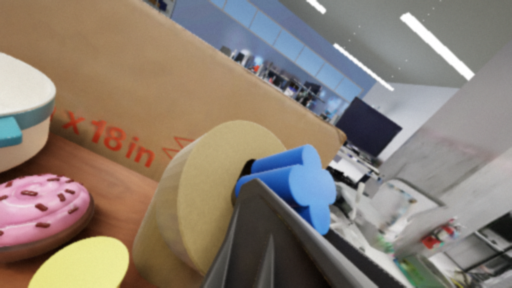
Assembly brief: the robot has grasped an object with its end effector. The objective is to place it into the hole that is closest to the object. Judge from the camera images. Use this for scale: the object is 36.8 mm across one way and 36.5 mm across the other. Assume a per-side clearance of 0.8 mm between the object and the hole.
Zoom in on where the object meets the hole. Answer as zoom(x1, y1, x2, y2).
zoom(200, 100, 370, 270)
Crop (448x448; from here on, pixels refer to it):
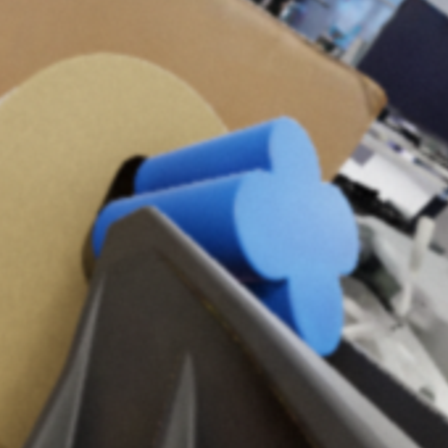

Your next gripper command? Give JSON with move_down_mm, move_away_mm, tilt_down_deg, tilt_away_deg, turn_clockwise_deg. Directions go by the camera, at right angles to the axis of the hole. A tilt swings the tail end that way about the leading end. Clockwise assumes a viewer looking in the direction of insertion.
{"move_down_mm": 0.1, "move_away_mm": -0.2, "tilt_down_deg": 1, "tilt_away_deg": 1, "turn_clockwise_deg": -15}

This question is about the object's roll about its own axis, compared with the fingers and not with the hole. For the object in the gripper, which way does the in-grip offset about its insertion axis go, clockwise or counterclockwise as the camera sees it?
clockwise

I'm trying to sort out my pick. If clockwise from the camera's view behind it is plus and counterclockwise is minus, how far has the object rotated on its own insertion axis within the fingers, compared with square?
24°

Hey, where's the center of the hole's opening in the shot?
(154, 241)

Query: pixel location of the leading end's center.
(163, 240)

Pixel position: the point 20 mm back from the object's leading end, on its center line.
(224, 234)

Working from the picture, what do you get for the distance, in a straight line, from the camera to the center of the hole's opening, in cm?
11.4 cm

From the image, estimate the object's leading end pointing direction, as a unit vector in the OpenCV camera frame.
[-0.66, 0.28, 0.70]

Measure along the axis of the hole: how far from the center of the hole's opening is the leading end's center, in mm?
3 mm

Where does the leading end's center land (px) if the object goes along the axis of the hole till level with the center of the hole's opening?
(154, 241)

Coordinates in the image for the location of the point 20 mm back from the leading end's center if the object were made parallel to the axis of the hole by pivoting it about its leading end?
(226, 235)
